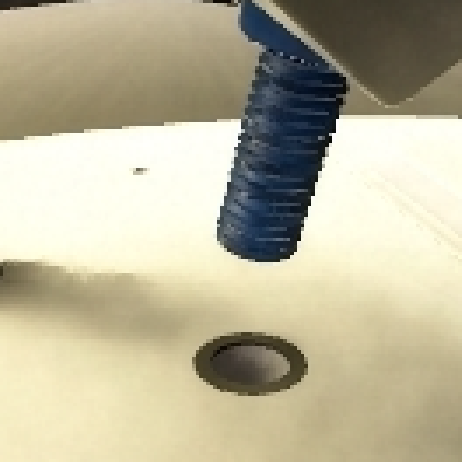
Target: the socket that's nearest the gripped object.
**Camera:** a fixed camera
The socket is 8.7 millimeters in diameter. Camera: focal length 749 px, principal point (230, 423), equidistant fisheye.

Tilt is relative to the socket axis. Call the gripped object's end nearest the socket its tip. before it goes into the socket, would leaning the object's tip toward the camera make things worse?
no

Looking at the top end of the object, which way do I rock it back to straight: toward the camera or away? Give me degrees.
Away from the camera, 8°

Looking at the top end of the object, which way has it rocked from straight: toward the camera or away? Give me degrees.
Toward the camera, 8°

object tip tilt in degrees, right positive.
-12

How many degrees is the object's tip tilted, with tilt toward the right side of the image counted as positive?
-12°

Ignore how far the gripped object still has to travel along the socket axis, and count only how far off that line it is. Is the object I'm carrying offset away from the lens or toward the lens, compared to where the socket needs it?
It's offset toward the lens.
